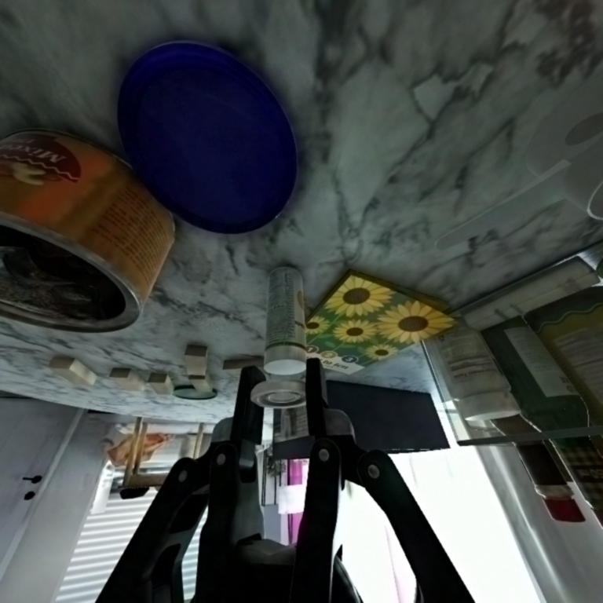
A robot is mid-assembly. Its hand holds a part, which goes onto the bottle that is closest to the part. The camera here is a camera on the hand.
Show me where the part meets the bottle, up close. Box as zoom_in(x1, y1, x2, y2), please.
zoom_in(230, 320, 340, 430)
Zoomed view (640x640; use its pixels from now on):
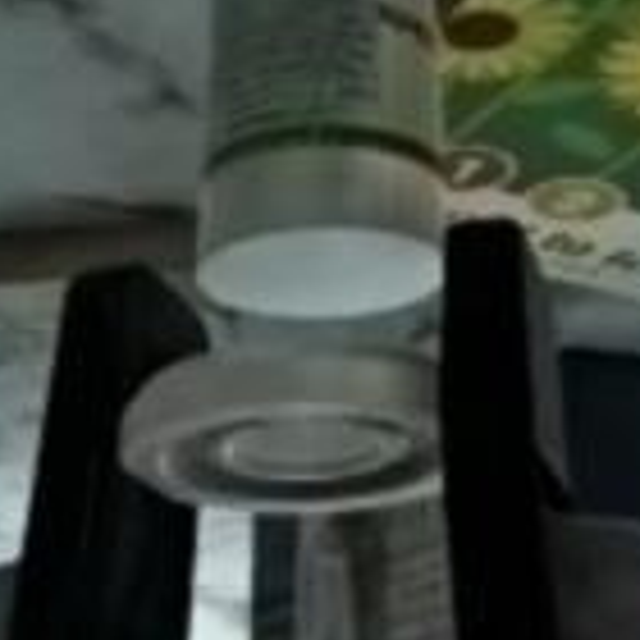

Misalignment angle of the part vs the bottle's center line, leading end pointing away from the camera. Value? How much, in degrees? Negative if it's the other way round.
+3

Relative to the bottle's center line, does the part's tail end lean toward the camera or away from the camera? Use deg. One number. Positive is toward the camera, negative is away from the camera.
+3

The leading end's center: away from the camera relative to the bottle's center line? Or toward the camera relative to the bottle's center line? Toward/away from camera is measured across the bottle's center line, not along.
toward

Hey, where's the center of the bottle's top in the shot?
[324, 277]

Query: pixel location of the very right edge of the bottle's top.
[451, 275]

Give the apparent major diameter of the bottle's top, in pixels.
256 px

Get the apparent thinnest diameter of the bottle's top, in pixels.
91 px

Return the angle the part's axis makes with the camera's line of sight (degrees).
71 degrees

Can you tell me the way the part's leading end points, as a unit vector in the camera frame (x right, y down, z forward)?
[-0.04, -0.77, 0.64]

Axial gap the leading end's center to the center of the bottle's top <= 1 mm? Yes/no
no

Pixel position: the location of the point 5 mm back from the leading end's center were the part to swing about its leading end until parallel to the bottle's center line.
[305, 455]

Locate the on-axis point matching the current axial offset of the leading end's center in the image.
[324, 447]

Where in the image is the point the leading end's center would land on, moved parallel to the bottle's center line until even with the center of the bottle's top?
[307, 216]
